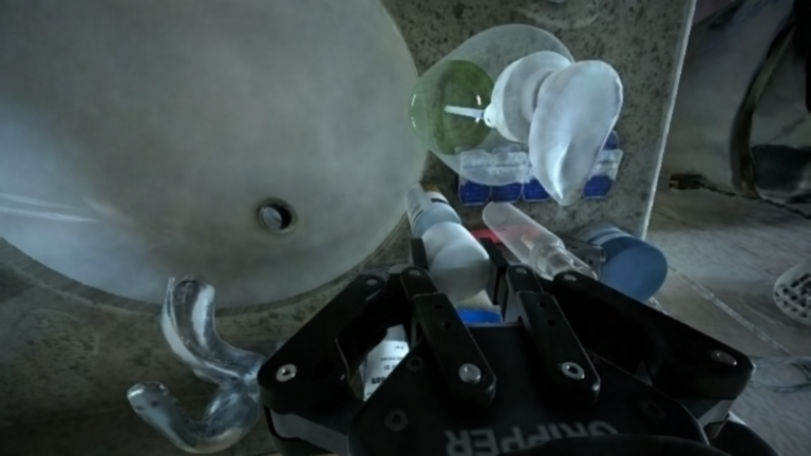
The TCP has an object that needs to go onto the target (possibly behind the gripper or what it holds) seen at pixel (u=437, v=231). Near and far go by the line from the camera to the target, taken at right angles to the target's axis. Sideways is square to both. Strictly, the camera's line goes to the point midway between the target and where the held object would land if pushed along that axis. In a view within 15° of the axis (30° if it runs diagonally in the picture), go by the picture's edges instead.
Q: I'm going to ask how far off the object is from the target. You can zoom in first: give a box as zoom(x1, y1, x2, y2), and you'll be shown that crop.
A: zoom(360, 200, 500, 340)
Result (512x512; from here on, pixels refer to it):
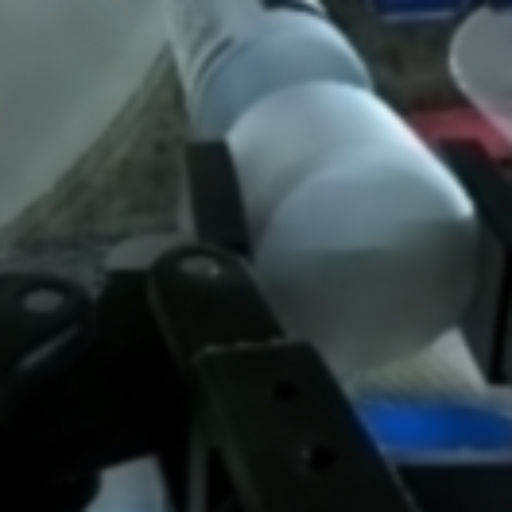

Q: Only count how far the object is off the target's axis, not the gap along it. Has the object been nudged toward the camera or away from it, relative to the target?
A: Away from it

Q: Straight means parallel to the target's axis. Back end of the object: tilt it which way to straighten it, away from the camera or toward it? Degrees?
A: Away from the camera, 10°

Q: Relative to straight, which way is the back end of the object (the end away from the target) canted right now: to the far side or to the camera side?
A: Camera side
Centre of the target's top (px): (284, 116)
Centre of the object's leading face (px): (314, 177)
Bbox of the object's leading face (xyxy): [214, 81, 415, 270]
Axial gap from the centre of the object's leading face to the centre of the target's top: 21.3 mm
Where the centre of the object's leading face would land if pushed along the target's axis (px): (291, 128)
